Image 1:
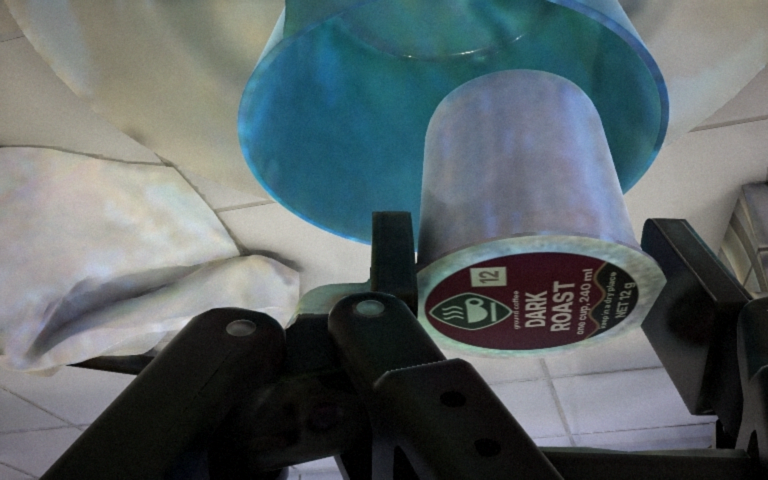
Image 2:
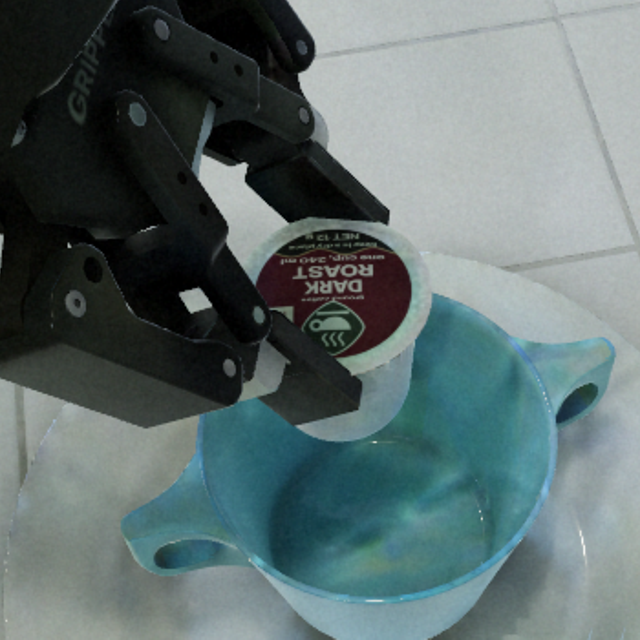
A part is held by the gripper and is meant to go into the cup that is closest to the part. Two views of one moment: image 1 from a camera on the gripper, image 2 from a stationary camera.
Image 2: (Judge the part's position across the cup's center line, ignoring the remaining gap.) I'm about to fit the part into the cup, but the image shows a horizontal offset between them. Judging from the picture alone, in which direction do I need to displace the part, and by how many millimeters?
Right, 8 mm.

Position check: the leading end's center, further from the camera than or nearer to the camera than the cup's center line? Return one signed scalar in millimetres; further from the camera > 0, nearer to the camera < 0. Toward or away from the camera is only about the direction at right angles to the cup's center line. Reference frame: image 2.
14

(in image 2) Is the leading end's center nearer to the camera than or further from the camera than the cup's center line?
further

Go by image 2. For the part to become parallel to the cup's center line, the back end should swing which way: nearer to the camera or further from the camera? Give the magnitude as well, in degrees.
1° nearer

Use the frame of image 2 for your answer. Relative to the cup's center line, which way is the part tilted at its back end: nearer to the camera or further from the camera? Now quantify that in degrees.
1° further
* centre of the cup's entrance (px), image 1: (449, 147)
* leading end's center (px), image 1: (510, 120)
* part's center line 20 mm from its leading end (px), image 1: (518, 195)
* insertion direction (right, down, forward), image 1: [0.01, -0.85, 0.52]
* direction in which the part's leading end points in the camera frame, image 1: [0.00, -0.85, 0.53]
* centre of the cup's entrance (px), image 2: (375, 432)
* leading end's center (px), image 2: (342, 388)
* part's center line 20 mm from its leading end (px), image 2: (337, 348)
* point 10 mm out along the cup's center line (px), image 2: (374, 414)
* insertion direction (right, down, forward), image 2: [0.05, 0.65, 0.76]
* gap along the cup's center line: 1 mm
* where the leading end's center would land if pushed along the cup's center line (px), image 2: (342, 389)
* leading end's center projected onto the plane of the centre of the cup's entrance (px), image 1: (510, 118)
